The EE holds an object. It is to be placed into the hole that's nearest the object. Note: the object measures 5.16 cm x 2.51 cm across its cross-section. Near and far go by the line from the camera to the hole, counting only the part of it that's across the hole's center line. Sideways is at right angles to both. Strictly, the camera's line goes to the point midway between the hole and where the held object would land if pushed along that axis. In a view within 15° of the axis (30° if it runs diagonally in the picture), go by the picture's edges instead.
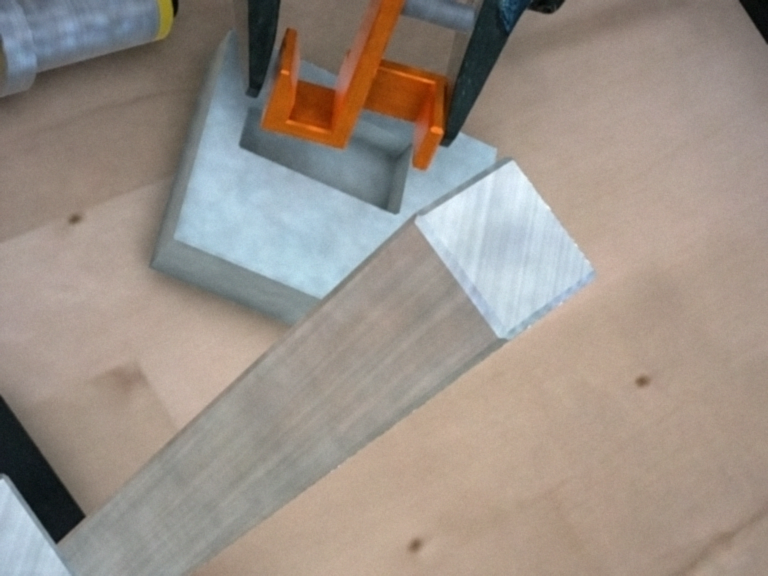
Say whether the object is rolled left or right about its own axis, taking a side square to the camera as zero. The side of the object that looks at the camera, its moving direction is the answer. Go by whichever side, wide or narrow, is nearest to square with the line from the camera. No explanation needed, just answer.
Right
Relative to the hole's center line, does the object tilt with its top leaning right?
No
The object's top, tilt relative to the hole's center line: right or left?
Left
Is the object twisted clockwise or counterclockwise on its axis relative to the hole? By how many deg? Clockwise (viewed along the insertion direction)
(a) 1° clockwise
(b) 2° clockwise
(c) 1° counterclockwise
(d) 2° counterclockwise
d
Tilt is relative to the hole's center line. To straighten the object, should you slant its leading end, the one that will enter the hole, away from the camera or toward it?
away
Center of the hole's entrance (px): (328, 144)
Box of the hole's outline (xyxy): [241, 89, 413, 213]
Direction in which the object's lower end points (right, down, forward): [-0.29, 0.63, 0.72]
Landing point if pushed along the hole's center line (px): (328, 143)
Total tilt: 17°
